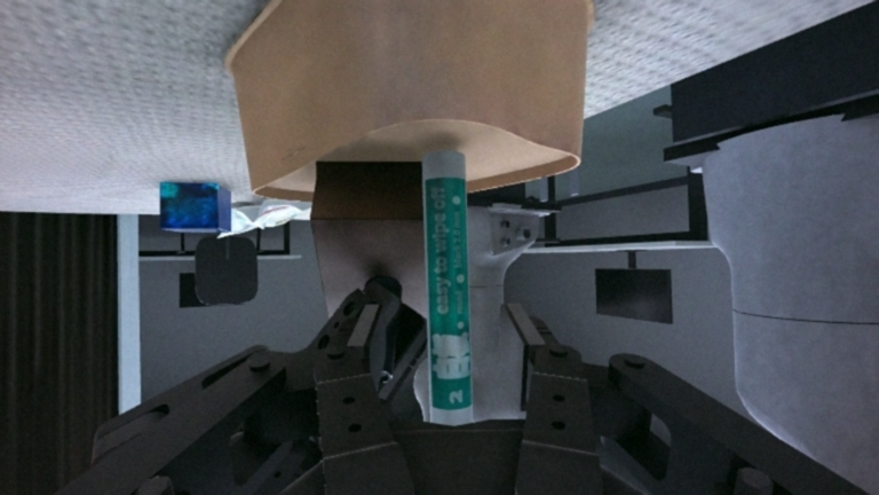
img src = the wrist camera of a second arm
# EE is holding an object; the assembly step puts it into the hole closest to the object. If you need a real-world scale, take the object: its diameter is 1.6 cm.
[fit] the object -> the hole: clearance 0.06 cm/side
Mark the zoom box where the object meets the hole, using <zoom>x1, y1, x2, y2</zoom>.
<zoom>320, 210, 440, 330</zoom>
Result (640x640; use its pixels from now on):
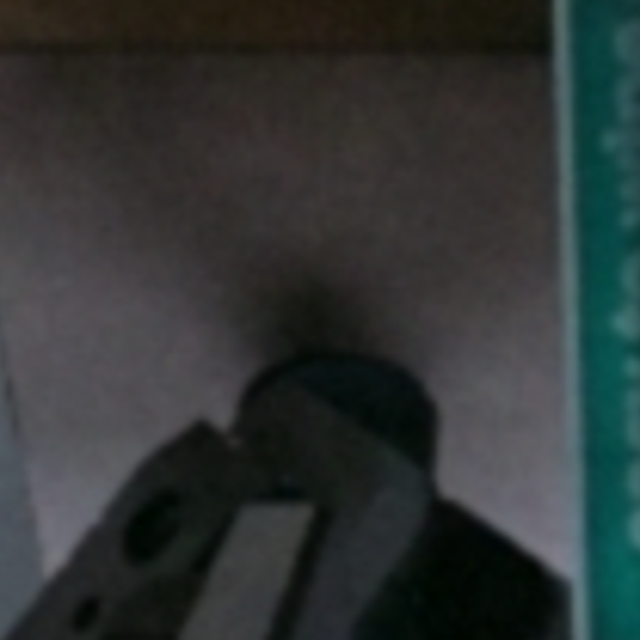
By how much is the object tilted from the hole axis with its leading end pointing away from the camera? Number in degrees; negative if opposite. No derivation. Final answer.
-1
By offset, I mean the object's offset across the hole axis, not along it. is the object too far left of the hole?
no
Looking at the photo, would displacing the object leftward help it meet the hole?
Yes
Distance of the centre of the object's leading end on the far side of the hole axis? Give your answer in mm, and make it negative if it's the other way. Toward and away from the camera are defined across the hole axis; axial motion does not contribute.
-2.0
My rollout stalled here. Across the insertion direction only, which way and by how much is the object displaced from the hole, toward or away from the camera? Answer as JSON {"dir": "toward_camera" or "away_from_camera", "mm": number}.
{"dir": "toward_camera", "mm": 2.0}
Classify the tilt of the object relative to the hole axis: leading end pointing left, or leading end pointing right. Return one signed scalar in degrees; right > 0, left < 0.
+6
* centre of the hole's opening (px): (334, 412)
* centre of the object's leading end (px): (349, 413)
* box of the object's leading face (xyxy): [257, 357, 441, 466]
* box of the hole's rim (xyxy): [235, 351, 432, 469]
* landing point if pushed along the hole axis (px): (349, 398)
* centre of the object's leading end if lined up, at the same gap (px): (334, 427)
